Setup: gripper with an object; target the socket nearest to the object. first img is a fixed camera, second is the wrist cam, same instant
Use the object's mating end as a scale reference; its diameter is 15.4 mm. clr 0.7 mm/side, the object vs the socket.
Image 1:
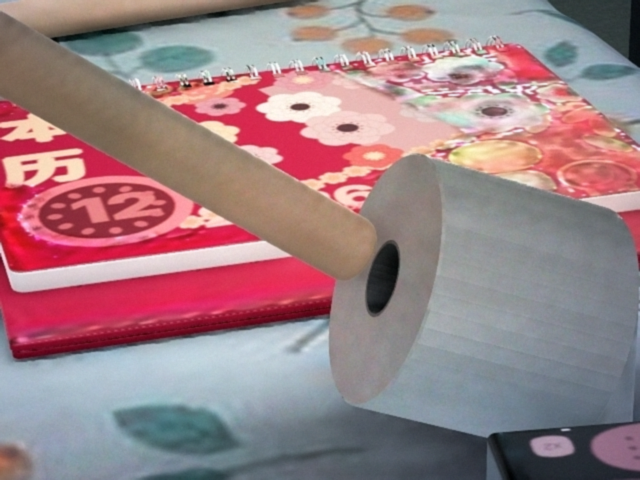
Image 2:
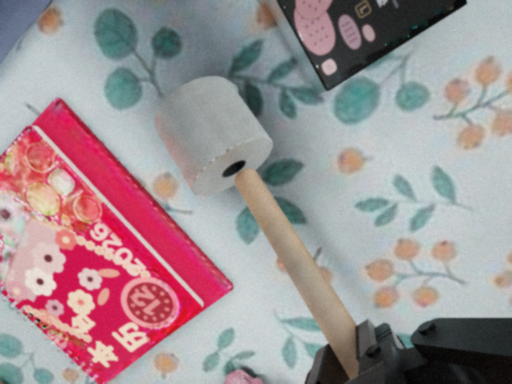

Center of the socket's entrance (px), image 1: (382, 278)
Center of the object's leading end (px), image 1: (365, 257)
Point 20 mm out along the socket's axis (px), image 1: (303, 257)
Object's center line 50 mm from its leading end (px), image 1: (185, 156)
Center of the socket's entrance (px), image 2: (234, 168)
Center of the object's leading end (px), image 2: (242, 173)
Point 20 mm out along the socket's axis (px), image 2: (250, 194)
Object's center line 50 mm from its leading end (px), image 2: (284, 239)
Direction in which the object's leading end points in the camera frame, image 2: [-0.47, -0.74, 0.48]
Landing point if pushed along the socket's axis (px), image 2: (236, 163)
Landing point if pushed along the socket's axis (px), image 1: (396, 265)
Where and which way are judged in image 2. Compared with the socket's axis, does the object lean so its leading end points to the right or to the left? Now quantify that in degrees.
Right, 1 degree
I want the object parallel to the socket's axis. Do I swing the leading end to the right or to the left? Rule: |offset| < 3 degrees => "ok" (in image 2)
ok
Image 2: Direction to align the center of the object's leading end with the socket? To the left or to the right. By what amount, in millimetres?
Left, 3.1 mm
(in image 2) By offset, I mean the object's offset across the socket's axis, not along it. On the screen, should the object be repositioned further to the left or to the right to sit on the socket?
It should be repositioned further to the left.
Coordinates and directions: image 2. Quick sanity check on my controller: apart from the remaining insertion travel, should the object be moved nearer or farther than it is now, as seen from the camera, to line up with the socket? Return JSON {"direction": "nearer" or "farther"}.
{"direction": "farther"}
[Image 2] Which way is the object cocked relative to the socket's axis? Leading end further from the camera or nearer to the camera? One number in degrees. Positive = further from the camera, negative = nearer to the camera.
14
